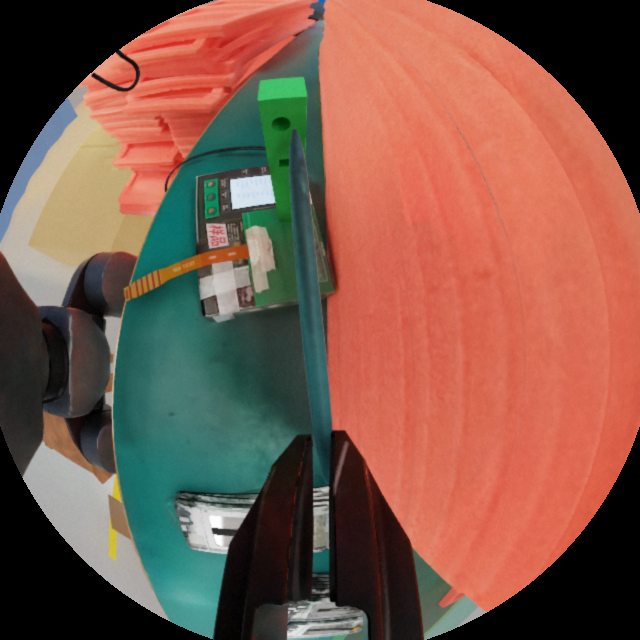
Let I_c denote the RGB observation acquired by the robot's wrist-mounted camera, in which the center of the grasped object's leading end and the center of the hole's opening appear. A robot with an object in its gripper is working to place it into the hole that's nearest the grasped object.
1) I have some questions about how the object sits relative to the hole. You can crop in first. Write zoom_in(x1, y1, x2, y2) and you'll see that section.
zoom_in(250, 90, 350, 190)
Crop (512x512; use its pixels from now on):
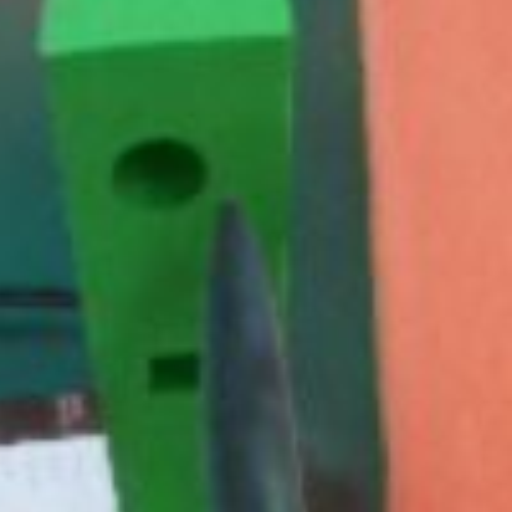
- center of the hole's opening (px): (159, 175)
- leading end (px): (228, 204)
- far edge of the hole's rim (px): (162, 209)
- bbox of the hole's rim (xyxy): [110, 139, 209, 209]
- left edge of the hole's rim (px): (110, 180)
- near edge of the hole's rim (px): (156, 138)
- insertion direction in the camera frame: [-0.11, -0.99, 0.09]
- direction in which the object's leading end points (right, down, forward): [-0.10, -0.99, 0.03]
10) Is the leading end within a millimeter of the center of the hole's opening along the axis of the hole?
no
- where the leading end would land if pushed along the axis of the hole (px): (224, 163)
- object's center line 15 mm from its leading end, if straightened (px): (238, 318)
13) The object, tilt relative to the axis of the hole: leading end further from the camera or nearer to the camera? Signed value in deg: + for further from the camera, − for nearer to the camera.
-3
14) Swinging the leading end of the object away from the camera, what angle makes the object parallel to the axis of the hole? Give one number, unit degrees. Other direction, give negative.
3
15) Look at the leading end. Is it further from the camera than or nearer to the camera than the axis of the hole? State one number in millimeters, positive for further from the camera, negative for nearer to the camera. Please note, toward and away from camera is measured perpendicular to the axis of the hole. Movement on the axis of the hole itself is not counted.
-1
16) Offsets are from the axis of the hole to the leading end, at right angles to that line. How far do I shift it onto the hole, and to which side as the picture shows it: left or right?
5 mm to the left
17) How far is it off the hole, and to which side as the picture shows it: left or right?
5 mm to the right
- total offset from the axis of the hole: 6 mm
